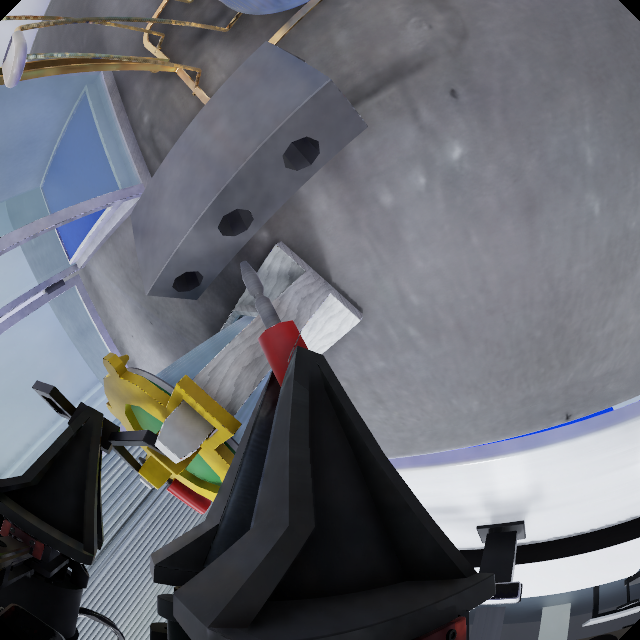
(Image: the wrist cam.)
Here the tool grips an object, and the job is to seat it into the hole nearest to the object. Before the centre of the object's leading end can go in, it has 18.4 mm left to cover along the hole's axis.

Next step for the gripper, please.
Shift the object 4.3 mm right and 2.5 mm closer to the camera. Then slide it straight in.
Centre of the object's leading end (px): (243, 262)
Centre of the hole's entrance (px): (235, 223)
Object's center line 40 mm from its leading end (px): (286, 350)
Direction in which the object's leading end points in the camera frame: [-0.47, -0.83, 0.29]
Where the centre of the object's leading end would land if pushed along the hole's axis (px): (228, 231)
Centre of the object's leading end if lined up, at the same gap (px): (251, 254)
